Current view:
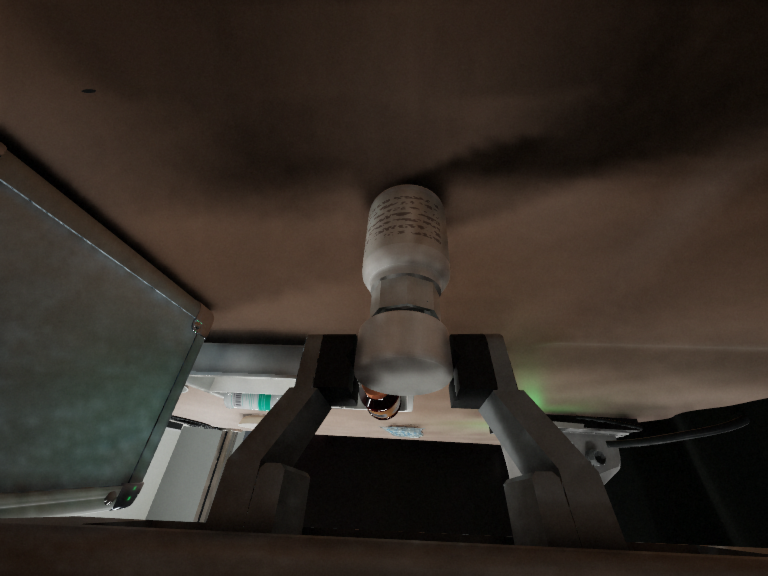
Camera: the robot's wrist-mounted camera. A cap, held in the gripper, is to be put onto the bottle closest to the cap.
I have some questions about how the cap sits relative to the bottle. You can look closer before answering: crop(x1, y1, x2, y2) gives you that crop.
crop(360, 280, 490, 410)
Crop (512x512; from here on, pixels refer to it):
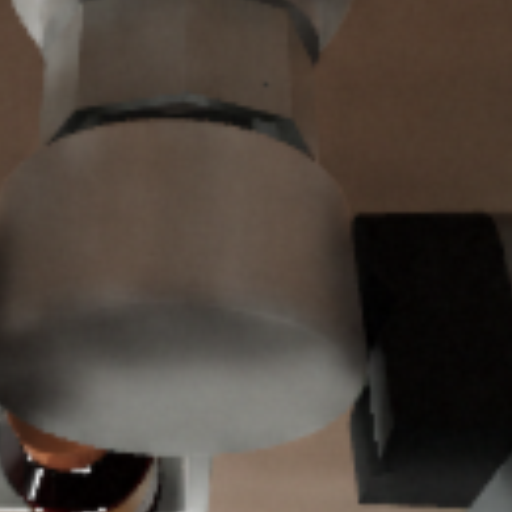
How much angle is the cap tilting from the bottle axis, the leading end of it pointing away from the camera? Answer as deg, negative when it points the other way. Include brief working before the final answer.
If it were straight, the cap would be seen about 67° from end-on
It's seen about 58° from end-on
Its tail end leans 67 - 58 = 9° towards the camera, so its leading end points away from the camera
So: 9
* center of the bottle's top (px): [177, 162]
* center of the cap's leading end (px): [170, 223]
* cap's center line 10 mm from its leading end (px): [169, 334]
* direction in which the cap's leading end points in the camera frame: [0.05, -0.74, 0.67]
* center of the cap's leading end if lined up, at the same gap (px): [176, 222]
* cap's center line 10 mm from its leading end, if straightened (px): [167, 342]
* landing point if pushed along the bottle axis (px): [171, 163]
